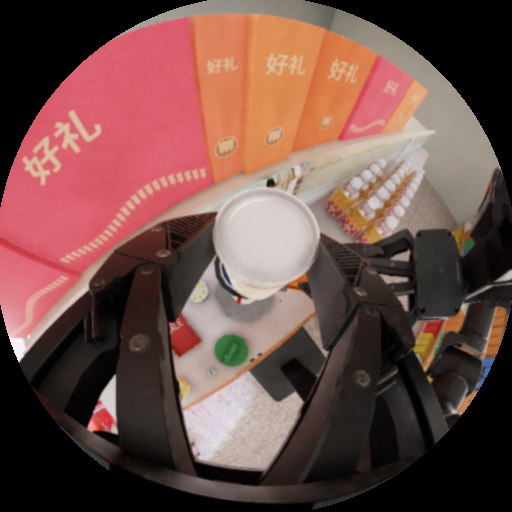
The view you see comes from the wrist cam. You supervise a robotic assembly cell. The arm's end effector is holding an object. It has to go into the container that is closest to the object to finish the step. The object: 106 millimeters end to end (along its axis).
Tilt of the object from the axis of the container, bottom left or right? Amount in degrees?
Right, 0.4 degrees

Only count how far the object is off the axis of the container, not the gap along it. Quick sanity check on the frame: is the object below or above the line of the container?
Below

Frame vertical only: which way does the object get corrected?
Toward the top
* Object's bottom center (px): (256, 272)
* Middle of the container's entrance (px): (247, 264)
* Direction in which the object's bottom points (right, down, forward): [-0.06, 0.31, 0.95]
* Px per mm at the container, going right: 0.9

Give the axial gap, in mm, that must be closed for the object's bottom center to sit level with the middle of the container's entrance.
Unclear from nearly end-on: about 0 to 17 mm. A side view would settle it.
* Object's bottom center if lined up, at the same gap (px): (248, 263)
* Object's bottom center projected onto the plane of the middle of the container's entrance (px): (255, 273)
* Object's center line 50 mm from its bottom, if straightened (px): (260, 259)
